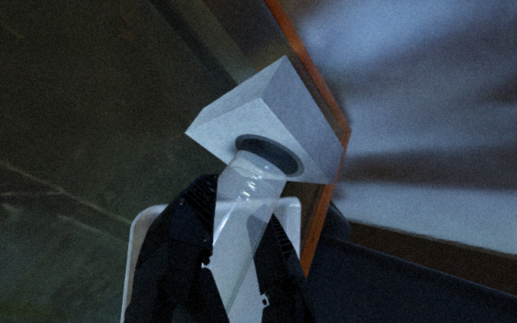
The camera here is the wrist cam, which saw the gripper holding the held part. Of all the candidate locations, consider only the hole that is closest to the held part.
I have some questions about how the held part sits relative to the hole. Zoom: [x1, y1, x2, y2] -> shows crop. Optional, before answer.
[120, 43, 400, 323]
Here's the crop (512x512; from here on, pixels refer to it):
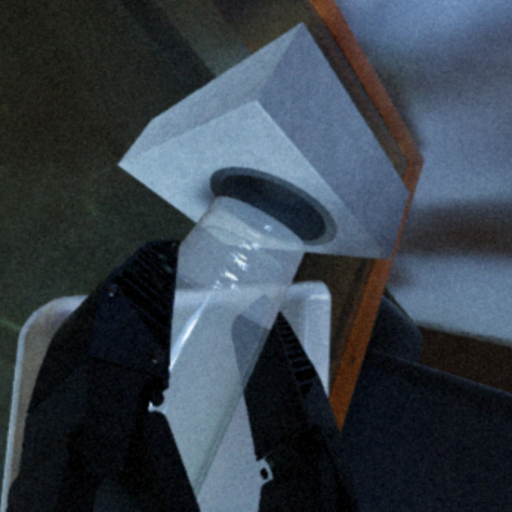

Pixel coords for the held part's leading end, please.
(260, 223)

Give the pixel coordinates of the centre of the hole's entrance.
(270, 211)

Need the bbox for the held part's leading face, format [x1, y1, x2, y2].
[216, 193, 307, 249]

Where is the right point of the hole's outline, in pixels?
(322, 236)

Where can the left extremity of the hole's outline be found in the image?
(219, 186)

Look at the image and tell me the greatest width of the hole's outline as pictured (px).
116 px

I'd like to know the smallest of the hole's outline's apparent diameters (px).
48 px

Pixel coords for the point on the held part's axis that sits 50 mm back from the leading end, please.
(204, 318)

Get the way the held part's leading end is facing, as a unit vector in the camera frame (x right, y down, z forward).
[0.50, -0.84, 0.22]

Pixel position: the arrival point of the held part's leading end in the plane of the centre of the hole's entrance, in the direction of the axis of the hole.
(265, 212)

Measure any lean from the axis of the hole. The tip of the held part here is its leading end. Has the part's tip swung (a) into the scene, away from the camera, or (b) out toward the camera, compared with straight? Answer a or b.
b

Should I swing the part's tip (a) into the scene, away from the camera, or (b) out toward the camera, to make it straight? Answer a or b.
a

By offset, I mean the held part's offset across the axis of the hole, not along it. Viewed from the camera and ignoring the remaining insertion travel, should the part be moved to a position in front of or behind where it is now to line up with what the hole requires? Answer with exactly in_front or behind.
in_front

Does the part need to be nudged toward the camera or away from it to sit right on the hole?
Toward it

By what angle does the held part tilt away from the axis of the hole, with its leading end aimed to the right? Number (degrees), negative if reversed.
4

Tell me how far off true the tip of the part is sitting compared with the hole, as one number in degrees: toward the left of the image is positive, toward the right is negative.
-4°
